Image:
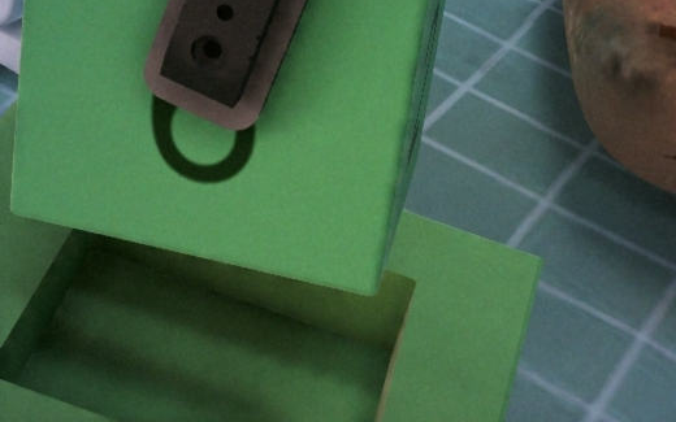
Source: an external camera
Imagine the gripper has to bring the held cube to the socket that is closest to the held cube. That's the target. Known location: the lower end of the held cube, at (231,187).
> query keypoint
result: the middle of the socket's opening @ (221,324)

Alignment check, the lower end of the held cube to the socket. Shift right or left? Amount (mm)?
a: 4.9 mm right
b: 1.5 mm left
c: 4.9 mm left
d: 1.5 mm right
a
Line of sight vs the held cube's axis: 65°
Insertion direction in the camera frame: [-0.26, 0.79, 0.56]
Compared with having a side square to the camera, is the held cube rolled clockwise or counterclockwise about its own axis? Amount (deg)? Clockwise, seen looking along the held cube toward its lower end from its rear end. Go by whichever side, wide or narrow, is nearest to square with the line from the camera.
Clockwise, 13°
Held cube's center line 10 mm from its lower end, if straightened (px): (240,148)
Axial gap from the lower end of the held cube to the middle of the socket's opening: 29.8 mm
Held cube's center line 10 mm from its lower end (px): (236,143)
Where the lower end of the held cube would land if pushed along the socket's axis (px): (205,294)
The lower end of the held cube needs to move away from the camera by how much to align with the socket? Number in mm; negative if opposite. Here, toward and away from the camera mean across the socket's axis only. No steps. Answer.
-8.2
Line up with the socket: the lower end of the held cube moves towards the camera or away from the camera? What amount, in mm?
Towards, 8.2 mm
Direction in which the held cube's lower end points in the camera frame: [-0.16, 0.90, 0.39]
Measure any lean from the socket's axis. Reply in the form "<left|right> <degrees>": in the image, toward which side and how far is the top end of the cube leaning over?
left 6
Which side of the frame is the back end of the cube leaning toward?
Left
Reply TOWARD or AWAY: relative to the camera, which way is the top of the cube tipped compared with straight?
AWAY
